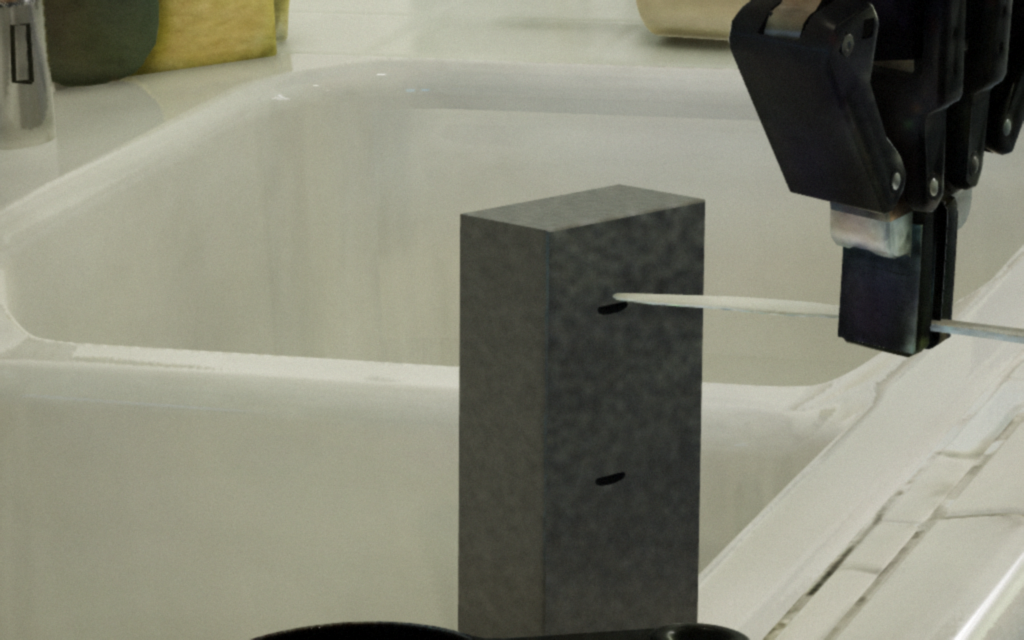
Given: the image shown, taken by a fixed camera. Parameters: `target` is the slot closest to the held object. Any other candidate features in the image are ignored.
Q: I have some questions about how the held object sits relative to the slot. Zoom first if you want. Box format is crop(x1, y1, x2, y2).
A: crop(560, 240, 750, 430)
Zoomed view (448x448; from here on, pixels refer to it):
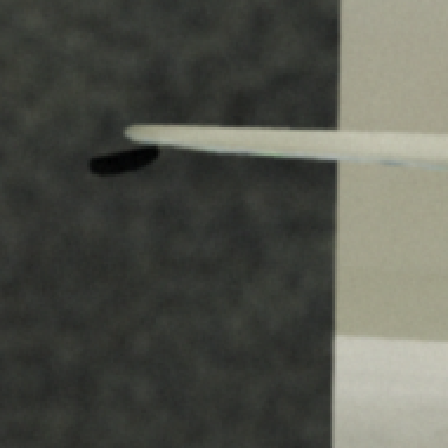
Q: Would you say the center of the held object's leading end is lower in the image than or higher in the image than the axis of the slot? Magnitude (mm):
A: Higher, 3.4 mm
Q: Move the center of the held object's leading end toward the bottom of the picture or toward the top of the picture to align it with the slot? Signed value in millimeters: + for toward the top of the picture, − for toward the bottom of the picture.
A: -3.4
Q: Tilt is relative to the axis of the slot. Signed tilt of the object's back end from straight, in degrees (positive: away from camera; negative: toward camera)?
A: +10°
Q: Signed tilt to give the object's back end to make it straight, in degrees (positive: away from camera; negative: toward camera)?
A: -10°
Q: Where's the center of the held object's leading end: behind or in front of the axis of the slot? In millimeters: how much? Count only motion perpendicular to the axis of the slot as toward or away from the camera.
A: In front, 4.1 mm
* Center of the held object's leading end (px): x=125, y=130
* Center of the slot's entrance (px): x=123, y=162
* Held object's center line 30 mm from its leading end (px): x=366, y=159
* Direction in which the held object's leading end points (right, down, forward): [-0.84, -0.11, 0.53]
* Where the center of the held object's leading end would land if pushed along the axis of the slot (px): x=105, y=126
